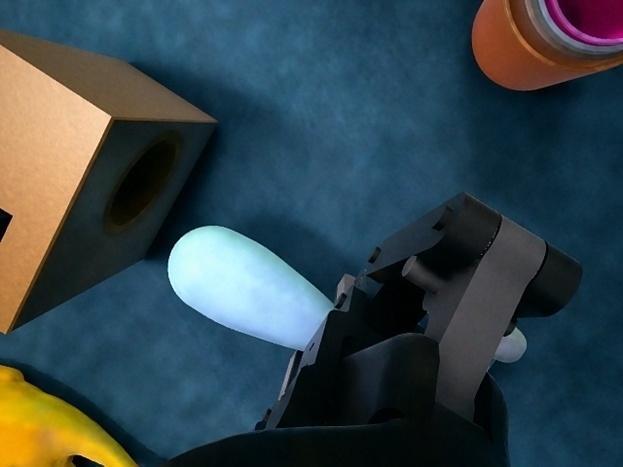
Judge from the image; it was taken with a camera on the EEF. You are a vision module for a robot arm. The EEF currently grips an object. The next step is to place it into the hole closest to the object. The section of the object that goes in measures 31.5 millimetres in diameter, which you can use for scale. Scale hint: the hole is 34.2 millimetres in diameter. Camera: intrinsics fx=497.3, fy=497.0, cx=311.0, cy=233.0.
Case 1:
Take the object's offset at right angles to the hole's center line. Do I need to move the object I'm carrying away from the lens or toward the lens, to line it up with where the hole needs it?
I need to move it toward the lens.

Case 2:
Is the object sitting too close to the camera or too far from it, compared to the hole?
Too far

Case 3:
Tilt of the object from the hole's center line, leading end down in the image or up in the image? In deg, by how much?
4 degrees down

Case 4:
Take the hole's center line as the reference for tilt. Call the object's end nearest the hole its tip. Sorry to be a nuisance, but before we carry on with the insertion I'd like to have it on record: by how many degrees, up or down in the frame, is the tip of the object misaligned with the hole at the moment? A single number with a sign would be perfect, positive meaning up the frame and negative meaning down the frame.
-4°

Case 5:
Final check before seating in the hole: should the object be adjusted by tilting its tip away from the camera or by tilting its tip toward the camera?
It should be adjusted by tilting its tip 7° away from the camera.

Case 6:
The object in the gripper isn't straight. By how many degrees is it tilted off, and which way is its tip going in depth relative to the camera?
7°, tip toward the camera

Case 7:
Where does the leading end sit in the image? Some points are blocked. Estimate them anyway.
(174, 247)

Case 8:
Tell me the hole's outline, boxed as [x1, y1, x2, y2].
[110, 139, 175, 225]

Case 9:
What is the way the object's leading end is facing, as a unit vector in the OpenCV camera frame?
[-0.86, -0.49, -0.12]

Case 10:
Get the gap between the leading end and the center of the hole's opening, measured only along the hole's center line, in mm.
18

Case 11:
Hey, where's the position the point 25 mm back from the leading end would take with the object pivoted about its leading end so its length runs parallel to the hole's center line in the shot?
(233, 285)

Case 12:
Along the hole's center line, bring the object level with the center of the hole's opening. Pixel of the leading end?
(130, 219)
